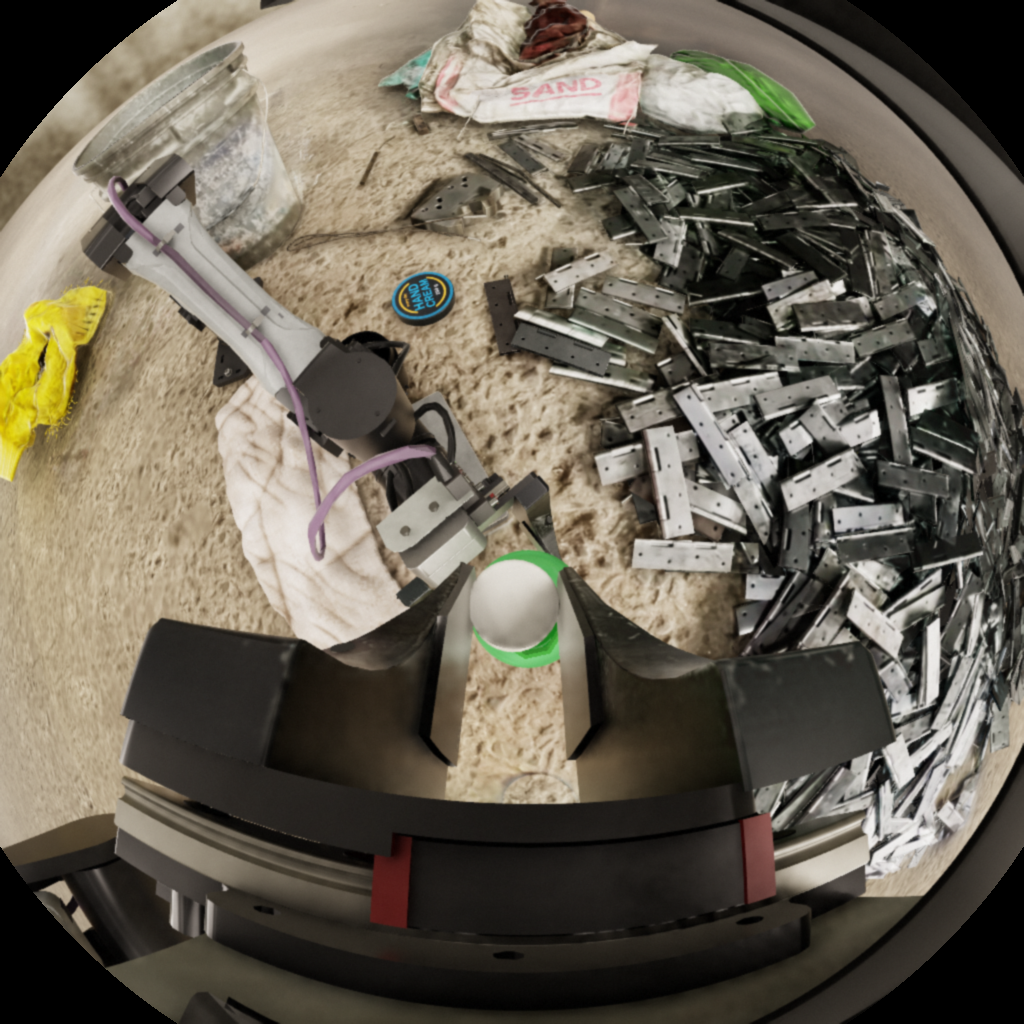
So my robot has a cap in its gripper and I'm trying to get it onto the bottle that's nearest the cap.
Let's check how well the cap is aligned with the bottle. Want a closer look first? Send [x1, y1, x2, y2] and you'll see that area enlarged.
[400, 530, 570, 700]
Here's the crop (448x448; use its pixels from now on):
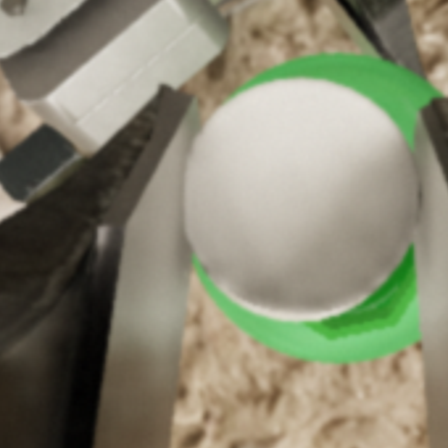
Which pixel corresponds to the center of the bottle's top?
(345, 254)
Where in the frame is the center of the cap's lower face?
(297, 212)
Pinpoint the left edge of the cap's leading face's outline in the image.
(187, 210)
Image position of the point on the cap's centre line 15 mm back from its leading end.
(300, 192)
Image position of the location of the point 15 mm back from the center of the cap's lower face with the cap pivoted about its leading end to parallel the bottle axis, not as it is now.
(294, 220)
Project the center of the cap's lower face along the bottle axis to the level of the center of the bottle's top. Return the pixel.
(298, 210)
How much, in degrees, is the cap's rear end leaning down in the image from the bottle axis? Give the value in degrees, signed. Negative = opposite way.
-13
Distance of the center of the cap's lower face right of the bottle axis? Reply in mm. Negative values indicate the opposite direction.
-6.5
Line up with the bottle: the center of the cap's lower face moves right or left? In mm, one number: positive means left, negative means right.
-6.5
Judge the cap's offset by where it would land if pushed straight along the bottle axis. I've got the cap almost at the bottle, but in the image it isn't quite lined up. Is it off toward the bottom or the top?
top
